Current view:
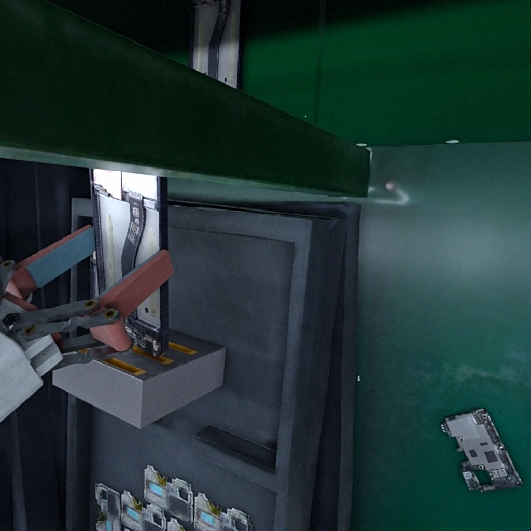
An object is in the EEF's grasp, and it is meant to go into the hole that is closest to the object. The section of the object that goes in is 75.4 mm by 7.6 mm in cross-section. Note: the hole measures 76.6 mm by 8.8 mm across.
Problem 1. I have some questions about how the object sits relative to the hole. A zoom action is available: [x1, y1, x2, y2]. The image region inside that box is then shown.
[0, 90, 320, 410]
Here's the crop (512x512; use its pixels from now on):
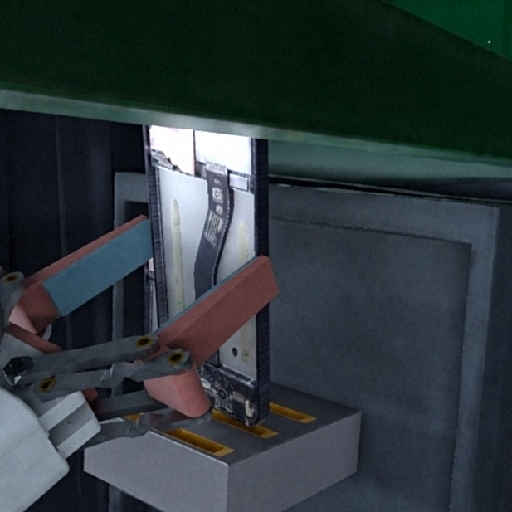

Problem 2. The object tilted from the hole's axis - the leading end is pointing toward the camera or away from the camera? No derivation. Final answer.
away

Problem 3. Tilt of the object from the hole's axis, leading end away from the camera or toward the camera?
away

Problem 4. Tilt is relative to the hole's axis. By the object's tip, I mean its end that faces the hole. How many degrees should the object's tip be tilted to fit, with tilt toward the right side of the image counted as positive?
-4°
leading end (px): (213, 403)
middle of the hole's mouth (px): (213, 413)
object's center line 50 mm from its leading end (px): (209, 319)
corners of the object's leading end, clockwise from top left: (166, 385), (177, 380), (263, 423), (253, 429)
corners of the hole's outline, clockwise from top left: (159, 397), (172, 394), (271, 431), (258, 435)
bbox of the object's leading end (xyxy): [166, 380, 263, 429]
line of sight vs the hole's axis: 69°
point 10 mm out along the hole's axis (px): (213, 395)
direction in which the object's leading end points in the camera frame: [-0.08, 0.92, 0.38]
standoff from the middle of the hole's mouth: 5.6 mm
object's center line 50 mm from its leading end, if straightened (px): (218, 312)
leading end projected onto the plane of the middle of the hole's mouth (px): (213, 413)
